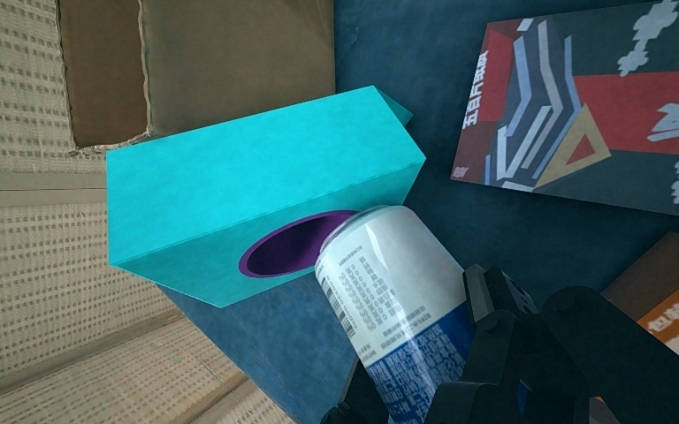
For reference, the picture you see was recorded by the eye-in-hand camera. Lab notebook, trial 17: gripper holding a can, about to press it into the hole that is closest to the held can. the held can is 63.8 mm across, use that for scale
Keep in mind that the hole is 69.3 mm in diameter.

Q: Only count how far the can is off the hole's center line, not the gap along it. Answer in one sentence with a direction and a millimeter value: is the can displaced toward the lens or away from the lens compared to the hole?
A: It is displaced 4 mm toward the lens.
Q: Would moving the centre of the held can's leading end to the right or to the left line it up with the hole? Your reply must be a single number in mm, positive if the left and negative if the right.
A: 30
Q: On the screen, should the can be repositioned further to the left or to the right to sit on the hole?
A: It should be repositioned further to the left.
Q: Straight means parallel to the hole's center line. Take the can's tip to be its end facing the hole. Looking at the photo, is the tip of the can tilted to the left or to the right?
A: To the left.
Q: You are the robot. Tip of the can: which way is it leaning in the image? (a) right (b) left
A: b
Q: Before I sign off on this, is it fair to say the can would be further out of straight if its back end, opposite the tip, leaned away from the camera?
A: No
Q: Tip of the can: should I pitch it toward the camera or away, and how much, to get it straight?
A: Toward, 4°
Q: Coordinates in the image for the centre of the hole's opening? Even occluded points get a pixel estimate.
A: (307, 247)
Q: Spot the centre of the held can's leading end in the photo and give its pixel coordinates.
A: (357, 233)
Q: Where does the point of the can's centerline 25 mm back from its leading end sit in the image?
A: (382, 269)
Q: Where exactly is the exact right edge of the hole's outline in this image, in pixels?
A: (361, 224)
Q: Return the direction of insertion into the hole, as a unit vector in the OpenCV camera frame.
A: [-0.39, -0.82, 0.42]
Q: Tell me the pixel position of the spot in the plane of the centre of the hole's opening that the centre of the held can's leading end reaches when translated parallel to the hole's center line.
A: (352, 225)
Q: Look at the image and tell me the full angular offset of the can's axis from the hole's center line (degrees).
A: 8 deg
